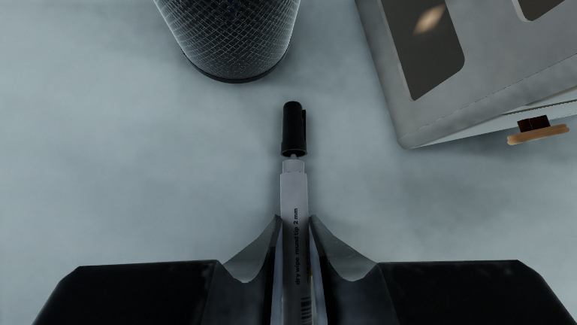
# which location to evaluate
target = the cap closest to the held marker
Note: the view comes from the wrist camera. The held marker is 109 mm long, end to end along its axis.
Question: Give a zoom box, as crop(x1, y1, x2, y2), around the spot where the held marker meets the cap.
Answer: crop(230, 120, 350, 240)
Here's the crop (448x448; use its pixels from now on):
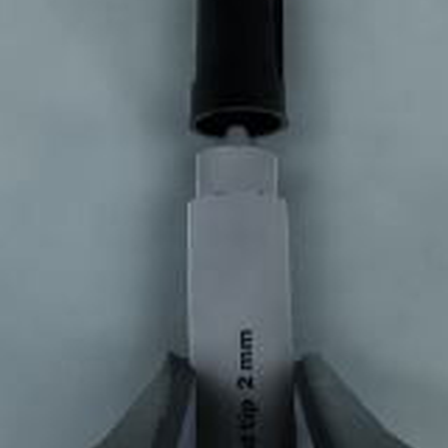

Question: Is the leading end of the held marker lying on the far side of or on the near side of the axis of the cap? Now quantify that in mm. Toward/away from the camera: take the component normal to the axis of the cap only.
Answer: Near side, 1.6 mm

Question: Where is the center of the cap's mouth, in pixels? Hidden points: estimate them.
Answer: [238, 124]

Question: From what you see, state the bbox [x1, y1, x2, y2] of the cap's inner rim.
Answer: [196, 110, 281, 137]

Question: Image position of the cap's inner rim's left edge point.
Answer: [195, 126]

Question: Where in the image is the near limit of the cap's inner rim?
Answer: [238, 110]

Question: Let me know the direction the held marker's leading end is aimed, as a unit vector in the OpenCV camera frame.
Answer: [-0.02, -0.96, 0.29]

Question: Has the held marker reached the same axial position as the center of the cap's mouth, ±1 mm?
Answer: Yes

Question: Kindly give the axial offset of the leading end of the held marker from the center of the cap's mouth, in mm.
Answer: 0.7 mm

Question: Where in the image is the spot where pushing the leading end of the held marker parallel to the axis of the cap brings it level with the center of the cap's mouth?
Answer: [236, 121]

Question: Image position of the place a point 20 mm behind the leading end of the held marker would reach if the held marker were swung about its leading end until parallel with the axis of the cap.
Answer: [240, 248]
